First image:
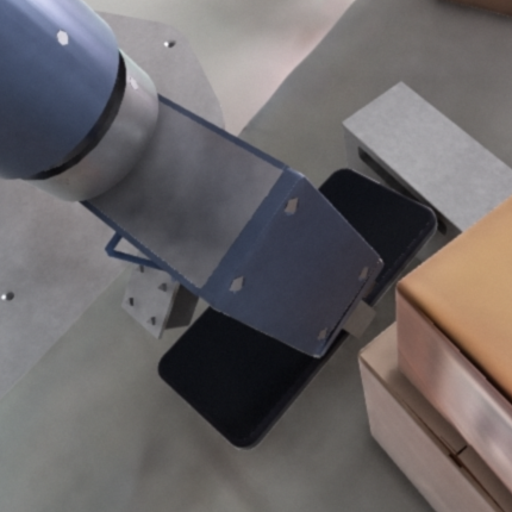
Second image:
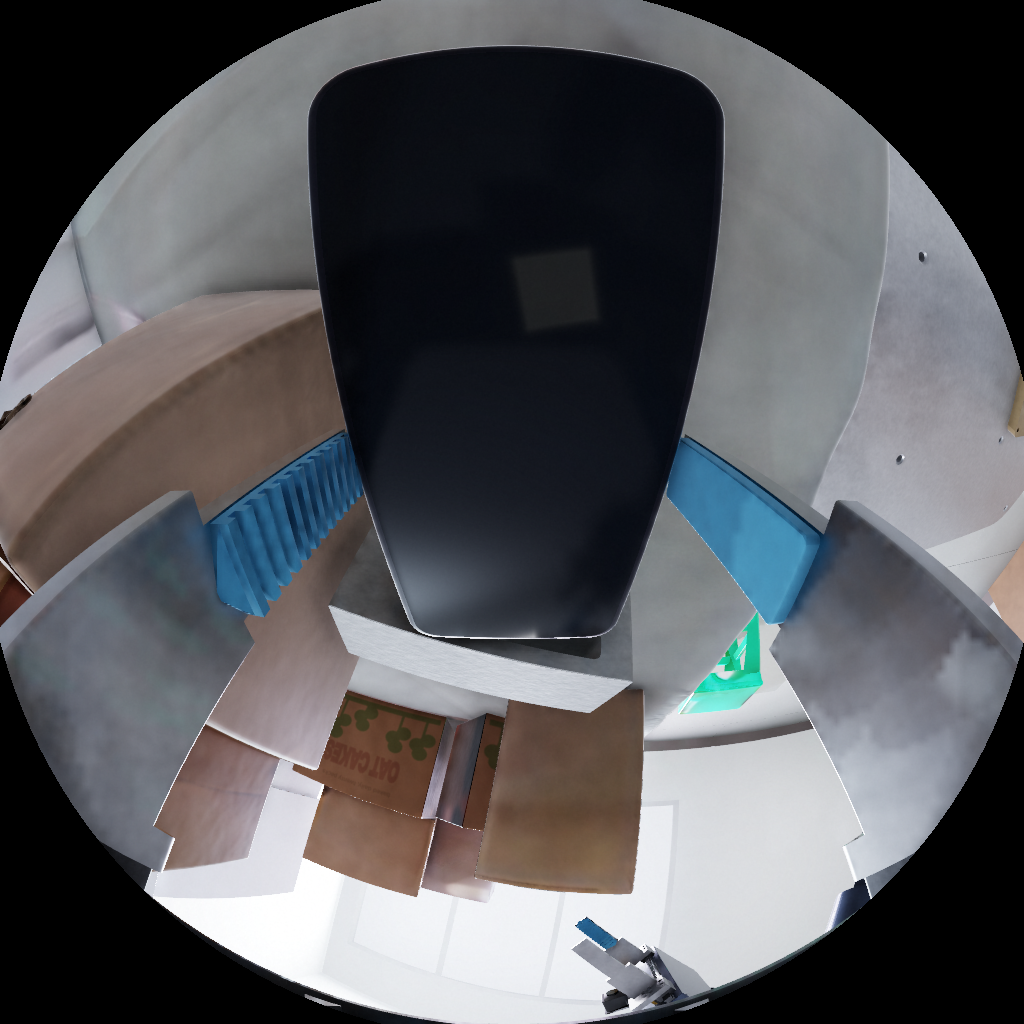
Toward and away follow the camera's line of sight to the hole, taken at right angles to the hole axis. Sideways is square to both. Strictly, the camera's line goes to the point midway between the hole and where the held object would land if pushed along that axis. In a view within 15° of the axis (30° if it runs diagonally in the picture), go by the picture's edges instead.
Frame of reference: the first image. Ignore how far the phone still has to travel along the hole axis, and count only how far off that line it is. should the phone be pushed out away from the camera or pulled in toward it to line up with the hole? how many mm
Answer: pushed out away from the camera, 4.1 mm

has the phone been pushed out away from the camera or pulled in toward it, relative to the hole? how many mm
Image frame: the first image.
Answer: pulled in toward the camera, 4.1 mm

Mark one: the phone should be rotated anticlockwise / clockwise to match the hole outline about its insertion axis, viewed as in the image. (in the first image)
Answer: clockwise

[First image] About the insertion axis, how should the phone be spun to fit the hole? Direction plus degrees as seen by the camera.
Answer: CW 8.8°

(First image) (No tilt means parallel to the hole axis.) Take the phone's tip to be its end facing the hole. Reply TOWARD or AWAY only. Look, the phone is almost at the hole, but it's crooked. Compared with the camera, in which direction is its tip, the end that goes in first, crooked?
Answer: AWAY

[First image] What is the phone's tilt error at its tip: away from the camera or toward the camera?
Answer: The tip is off by 3.8° away from the camera.

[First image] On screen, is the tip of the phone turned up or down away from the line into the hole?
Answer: up

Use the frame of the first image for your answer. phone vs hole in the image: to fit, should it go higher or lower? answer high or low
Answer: low

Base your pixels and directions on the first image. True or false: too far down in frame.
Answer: False

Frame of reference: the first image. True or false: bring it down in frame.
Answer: True
